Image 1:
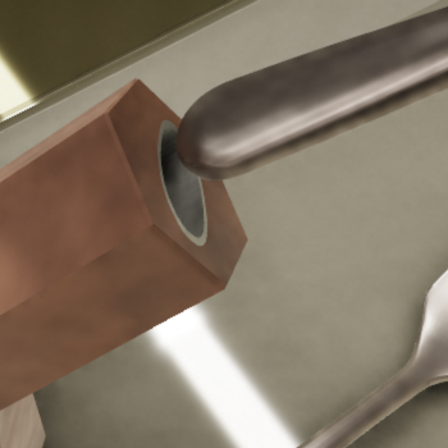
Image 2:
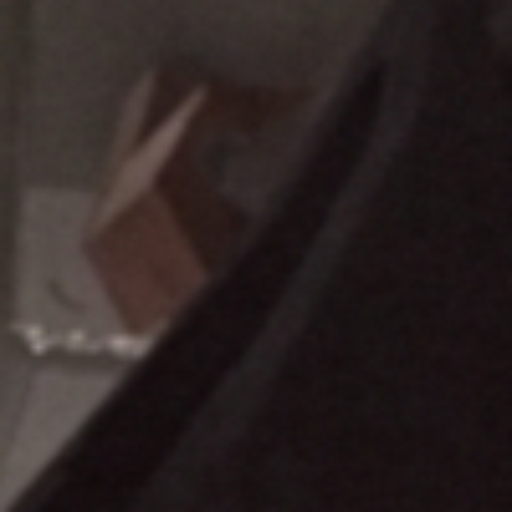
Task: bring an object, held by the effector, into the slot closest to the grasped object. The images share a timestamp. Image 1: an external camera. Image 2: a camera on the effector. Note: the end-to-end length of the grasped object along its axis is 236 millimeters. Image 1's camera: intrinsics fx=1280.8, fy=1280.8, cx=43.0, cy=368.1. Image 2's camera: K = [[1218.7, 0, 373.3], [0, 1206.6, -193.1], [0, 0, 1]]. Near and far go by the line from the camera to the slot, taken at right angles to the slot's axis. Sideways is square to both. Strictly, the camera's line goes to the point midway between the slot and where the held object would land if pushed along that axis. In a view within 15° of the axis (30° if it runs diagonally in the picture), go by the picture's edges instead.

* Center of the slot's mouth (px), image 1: x=181, y=179
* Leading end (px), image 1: x=177, y=150
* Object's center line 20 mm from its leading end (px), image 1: x=304, y=99
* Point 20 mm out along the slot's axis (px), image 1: x=294, y=111
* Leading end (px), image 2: x=254, y=204
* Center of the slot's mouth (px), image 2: x=265, y=183
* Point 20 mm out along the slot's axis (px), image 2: x=313, y=150
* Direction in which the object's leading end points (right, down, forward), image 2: [-0.50, 0.58, 0.64]
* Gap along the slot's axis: 0.27 cm
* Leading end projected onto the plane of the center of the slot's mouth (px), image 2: x=248, y=208
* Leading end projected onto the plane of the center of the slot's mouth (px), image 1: x=162, y=159
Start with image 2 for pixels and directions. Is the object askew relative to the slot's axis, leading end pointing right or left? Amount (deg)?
Left, 7°
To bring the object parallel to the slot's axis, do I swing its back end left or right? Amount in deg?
Left, 7°
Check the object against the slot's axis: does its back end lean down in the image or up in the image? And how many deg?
Up, 9°
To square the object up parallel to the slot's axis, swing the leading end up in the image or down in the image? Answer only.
Up
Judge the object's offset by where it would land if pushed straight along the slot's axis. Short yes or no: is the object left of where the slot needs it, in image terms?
Yes
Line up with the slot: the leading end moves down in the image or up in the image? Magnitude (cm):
Up, 0.40 cm
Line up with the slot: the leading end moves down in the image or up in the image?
Up
